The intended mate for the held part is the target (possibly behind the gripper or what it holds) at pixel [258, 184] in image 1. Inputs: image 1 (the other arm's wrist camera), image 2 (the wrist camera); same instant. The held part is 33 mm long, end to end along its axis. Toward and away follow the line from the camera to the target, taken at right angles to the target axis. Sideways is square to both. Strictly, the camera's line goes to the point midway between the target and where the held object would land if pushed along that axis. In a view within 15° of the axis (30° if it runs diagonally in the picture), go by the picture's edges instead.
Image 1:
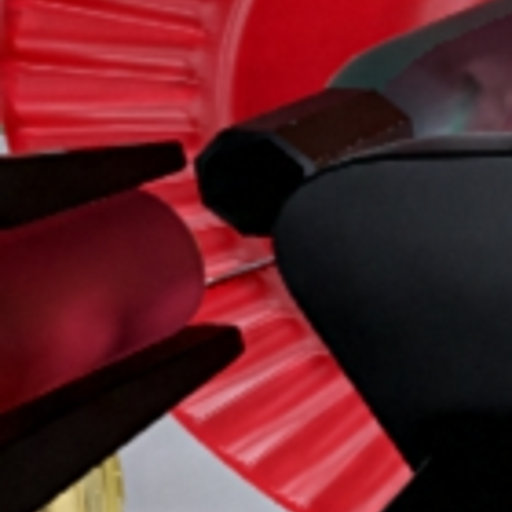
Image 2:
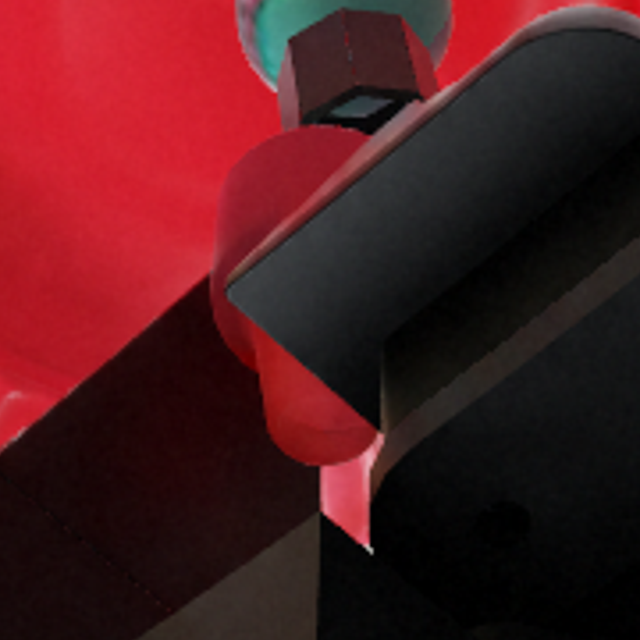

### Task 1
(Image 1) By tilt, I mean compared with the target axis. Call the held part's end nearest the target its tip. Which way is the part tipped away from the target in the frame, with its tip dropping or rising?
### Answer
dropping

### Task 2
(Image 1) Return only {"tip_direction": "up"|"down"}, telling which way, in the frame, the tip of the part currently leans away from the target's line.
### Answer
{"tip_direction": "down"}

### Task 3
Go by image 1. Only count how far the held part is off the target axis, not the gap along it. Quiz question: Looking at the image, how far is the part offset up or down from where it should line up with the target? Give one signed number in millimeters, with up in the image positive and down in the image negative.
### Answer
-2.4 mm

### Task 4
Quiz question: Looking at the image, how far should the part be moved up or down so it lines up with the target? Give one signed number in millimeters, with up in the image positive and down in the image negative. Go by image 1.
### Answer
+2.4 mm

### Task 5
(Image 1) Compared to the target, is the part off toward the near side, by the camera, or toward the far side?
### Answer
Toward the far side, 5.1 mm.

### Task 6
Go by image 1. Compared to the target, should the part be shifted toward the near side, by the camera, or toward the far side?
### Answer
Toward the near side, 5.1 mm.

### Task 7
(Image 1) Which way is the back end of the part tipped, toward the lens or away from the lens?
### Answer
Away from the lens
